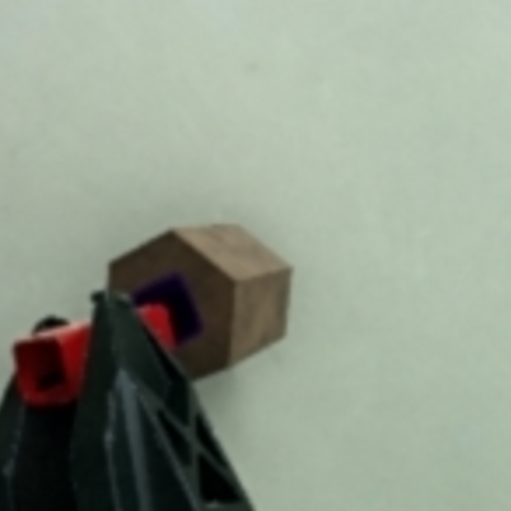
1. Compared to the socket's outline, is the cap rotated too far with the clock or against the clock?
with
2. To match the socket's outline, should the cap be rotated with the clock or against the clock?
against
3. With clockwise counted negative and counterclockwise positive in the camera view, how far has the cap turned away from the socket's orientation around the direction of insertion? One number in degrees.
-13.5°
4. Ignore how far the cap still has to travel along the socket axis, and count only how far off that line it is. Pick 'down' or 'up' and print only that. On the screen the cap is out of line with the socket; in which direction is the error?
down
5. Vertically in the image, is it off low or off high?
Low
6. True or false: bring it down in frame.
False
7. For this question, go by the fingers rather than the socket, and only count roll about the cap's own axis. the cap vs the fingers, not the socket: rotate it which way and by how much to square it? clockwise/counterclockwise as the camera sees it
counterclockwise, 12.6°
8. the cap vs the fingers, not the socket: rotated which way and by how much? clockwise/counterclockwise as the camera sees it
clockwise, 12.6°
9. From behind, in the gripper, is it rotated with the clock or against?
with
